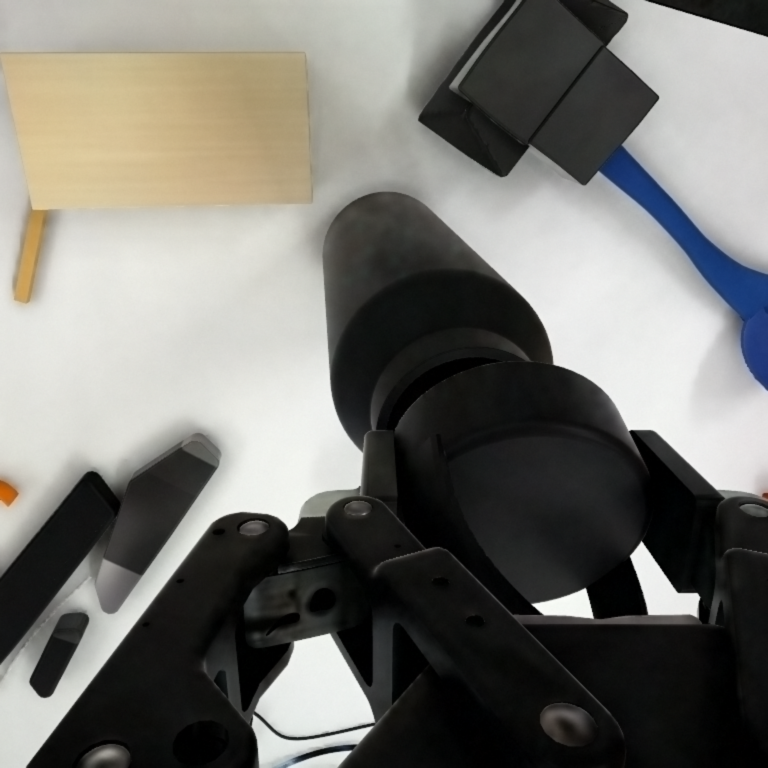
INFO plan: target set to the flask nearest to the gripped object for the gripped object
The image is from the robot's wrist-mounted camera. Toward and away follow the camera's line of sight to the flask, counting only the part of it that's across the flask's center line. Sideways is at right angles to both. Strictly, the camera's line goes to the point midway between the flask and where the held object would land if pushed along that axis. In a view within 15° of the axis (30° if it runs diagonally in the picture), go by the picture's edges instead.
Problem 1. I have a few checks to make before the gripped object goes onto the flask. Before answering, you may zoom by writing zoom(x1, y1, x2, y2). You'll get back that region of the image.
zoom(310, 300, 710, 700)
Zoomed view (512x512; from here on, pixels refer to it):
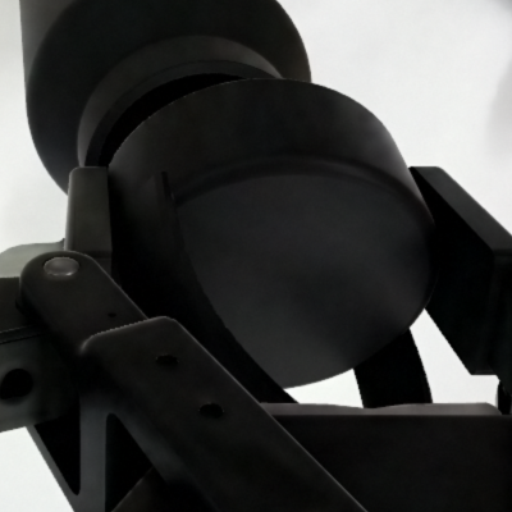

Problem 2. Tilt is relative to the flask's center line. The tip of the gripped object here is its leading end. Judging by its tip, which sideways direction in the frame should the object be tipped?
Left

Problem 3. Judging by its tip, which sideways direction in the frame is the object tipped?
Right

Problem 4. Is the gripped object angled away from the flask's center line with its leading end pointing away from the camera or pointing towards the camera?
towards
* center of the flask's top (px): [203, 173]
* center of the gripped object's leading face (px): [249, 201]
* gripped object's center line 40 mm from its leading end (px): [290, 368]
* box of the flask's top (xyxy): [83, 60, 319, 275]
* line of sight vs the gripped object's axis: 43.1 deg
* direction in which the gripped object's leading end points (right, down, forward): [-0.01, -0.58, 0.81]
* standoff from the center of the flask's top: 16.3 mm
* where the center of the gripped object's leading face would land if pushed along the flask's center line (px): [229, 164]
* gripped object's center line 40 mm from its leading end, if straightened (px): [316, 327]
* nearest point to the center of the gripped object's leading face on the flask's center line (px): [220, 211]
